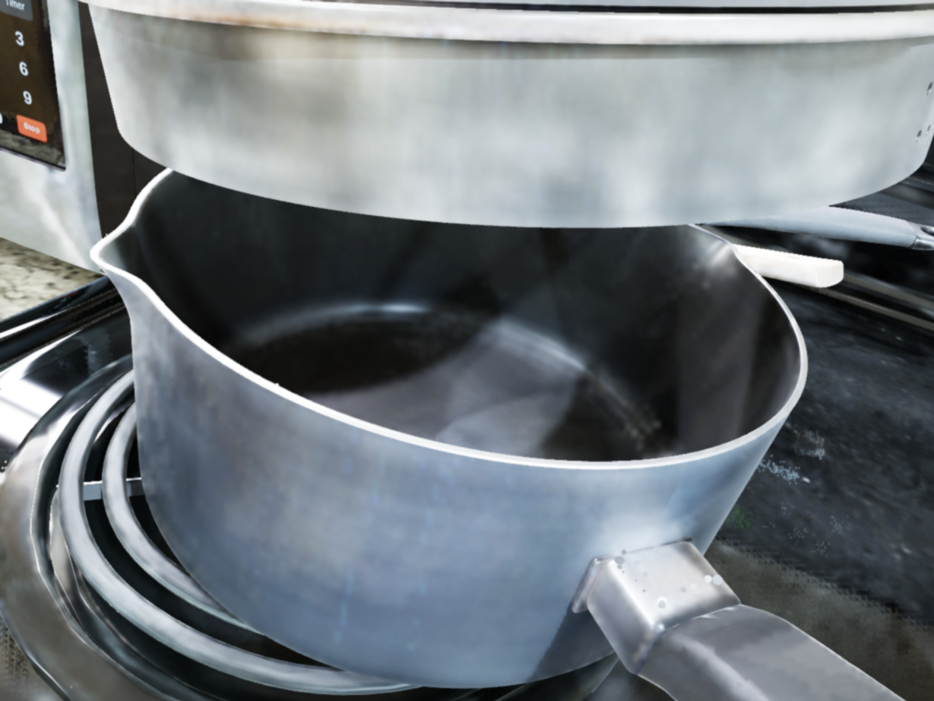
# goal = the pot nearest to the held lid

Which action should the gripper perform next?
Tilt the held lid's rear end 10 deg right, pivoting on its bottom. Move the held lid 8.9 mm away from the camera. Then slide it straight in.
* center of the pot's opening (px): [483, 247]
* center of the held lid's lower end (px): [517, 99]
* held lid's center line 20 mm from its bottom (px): [521, 17]
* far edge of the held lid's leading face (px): [529, 49]
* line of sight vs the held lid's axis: 79 deg
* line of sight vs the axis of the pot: 67 deg
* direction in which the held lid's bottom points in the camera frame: [-0.03, 0.85, 0.52]
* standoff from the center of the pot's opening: 48.0 mm
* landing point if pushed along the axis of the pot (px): [481, 259]
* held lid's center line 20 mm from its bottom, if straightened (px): [535, 19]
